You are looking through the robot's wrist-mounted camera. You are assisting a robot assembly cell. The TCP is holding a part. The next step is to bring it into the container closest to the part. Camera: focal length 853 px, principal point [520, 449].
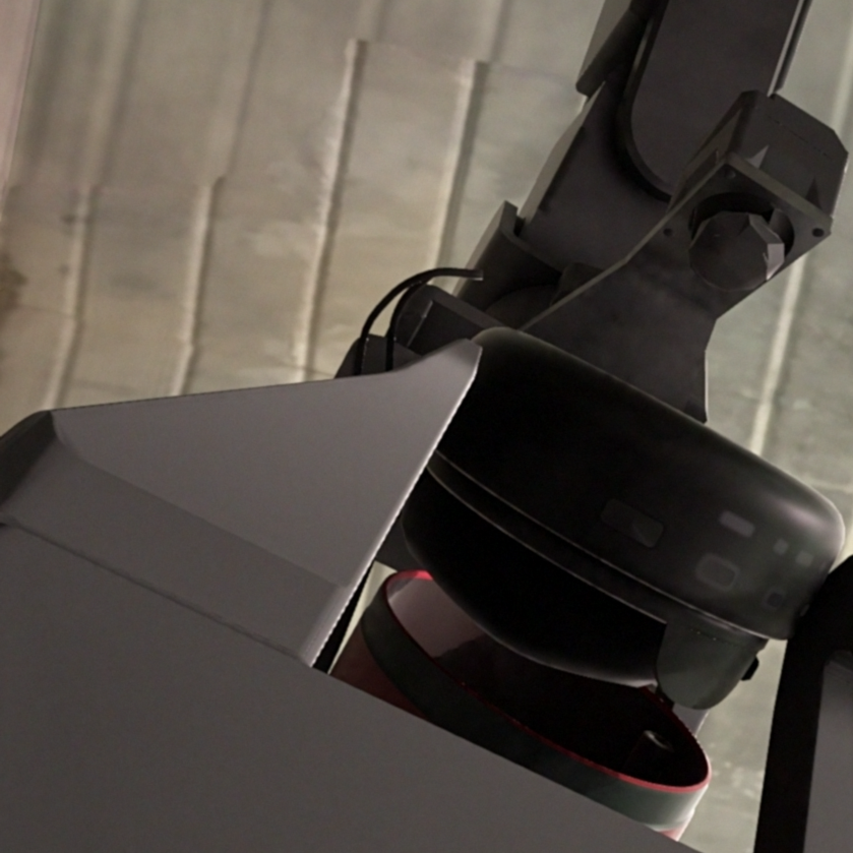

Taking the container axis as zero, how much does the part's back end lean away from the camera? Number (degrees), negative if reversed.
0
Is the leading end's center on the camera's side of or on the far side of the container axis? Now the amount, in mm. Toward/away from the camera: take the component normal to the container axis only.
camera's side, 10.9 mm
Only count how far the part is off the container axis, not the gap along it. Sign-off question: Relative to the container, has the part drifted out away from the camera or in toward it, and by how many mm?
In toward the camera, 10.9 mm
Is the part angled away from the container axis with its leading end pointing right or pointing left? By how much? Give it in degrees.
0°
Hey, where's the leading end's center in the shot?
[516, 625]
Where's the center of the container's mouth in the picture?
[546, 667]
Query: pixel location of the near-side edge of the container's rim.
[520, 724]
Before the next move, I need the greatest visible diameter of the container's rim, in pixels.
369 px
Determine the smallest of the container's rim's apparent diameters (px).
103 px
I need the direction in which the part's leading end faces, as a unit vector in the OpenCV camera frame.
[-0.48, 0.87, 0.08]
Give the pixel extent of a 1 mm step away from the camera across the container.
1.6
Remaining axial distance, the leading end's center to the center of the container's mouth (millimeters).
6.4 mm
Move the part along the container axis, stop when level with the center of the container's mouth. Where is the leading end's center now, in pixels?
[497, 658]
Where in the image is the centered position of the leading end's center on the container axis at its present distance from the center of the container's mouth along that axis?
[564, 636]
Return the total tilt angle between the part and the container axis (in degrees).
0°
